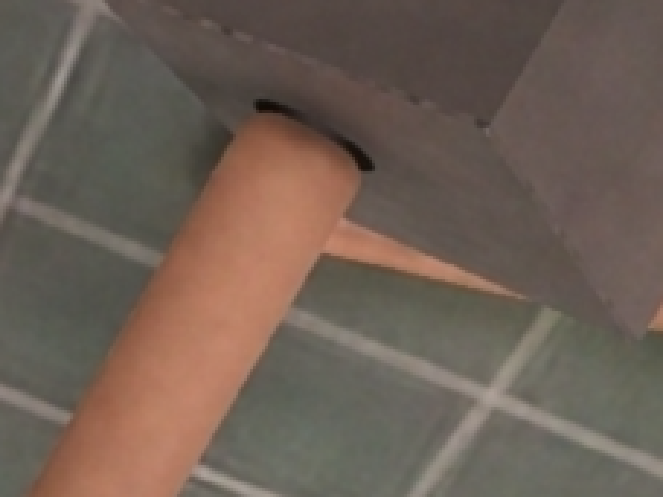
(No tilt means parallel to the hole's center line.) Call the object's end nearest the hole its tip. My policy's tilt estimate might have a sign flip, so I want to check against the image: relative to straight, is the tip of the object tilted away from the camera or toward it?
The tip is tilted toward the camera.
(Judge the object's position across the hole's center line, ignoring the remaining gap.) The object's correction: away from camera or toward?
Away from the camera.
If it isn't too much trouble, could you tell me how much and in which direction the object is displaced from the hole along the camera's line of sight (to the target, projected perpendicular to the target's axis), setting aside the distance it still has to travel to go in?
7.2 mm toward the camera
